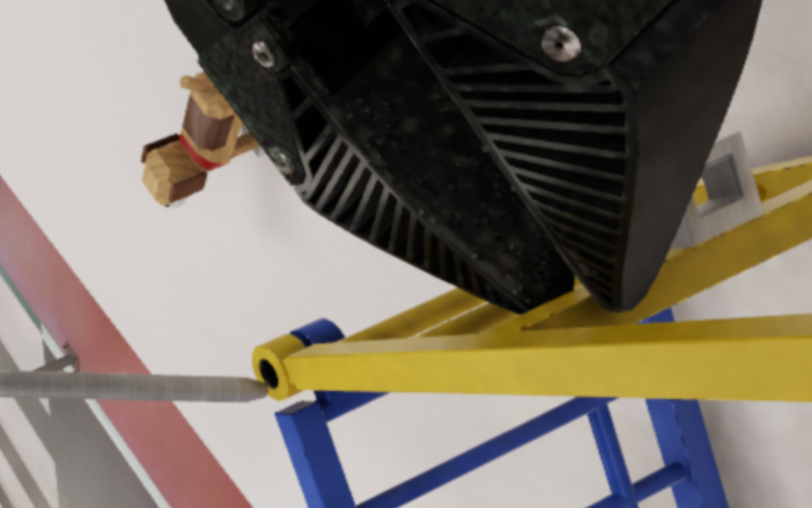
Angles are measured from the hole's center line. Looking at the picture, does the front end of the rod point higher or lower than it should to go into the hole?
lower
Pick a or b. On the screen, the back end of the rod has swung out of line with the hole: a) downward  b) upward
b
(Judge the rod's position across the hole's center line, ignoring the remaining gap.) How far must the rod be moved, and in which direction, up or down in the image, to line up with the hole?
3 mm up
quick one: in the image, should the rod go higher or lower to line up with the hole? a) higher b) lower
a
